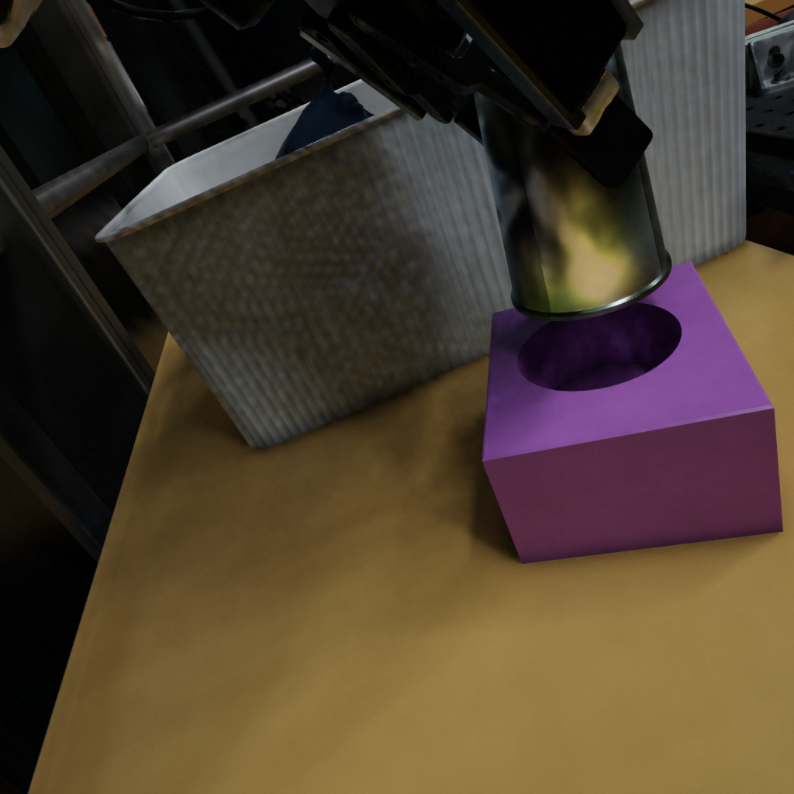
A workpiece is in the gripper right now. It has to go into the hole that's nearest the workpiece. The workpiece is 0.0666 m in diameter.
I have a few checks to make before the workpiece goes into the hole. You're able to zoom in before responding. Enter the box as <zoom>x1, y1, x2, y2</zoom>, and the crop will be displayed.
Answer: <zoom>340, 40, 730, 430</zoom>
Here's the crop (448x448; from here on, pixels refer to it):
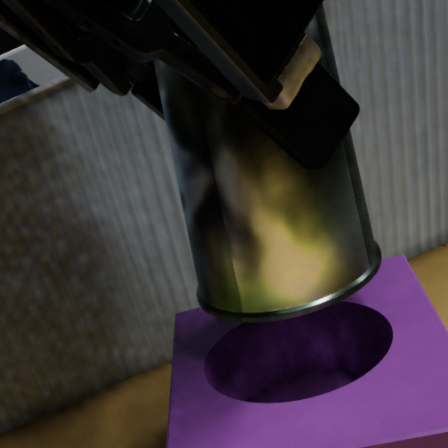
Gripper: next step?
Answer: Shift the workpiece 3.0 mm to the left and 17.7 mm nearer to the camera. Then guide it straight in.
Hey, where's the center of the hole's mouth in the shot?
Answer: [293, 348]
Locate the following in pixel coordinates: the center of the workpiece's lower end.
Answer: [285, 274]
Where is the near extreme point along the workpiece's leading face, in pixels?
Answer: [295, 317]
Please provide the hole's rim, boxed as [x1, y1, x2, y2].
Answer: [204, 300, 392, 402]
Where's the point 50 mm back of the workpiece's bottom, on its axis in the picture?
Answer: [257, 144]
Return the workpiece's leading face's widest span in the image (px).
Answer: 189 px
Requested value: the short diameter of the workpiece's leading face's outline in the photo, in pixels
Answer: 79 px
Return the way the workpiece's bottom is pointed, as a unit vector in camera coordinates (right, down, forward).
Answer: [0.34, 0.79, 0.51]
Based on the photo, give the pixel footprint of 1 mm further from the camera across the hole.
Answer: 1.4
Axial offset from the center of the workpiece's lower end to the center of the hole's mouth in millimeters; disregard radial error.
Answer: 21.5 mm
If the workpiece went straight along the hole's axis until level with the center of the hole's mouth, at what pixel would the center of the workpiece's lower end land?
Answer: [296, 323]
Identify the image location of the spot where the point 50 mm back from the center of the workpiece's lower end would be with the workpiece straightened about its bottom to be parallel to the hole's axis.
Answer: [254, 144]
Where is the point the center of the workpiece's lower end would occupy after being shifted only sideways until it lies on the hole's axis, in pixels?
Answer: [281, 297]
